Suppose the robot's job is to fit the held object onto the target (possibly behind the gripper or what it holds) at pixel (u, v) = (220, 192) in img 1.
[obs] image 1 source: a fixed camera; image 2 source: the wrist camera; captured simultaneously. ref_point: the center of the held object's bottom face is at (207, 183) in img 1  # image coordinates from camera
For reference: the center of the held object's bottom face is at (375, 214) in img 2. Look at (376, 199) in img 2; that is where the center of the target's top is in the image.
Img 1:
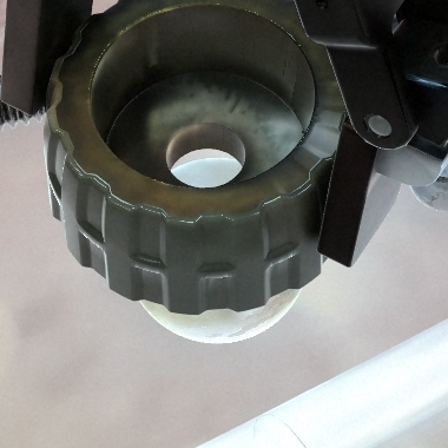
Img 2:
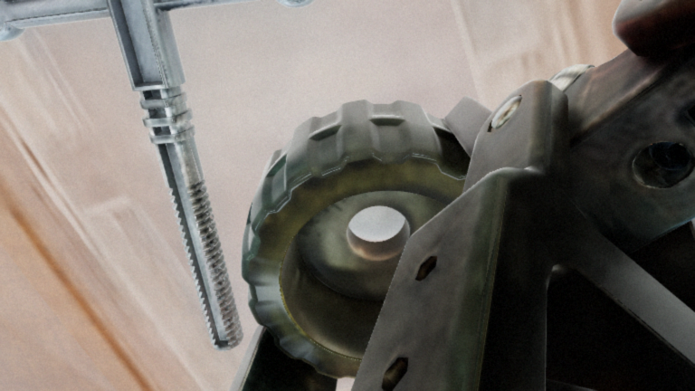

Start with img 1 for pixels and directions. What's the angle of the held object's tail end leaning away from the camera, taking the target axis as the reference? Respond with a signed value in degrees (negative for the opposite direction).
-6
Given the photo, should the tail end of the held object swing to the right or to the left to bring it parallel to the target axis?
right
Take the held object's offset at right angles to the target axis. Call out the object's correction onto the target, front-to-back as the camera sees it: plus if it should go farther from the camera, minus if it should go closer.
+0.7 mm
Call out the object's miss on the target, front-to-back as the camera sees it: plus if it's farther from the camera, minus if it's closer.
-0.7 mm
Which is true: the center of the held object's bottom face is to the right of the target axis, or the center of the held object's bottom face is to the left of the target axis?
left
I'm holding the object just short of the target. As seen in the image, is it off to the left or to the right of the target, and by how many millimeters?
To the left, 2.7 mm
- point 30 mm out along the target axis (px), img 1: (225, 89)
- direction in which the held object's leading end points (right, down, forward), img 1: [0.02, 0.54, 0.84]
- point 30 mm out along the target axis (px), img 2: (372, 255)
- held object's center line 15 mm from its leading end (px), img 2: (379, 245)
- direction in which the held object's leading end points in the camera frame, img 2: [-0.01, -0.44, 0.90]
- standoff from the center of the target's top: 3.2 mm
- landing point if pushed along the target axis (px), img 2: (376, 209)
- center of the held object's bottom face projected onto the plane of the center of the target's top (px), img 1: (206, 194)
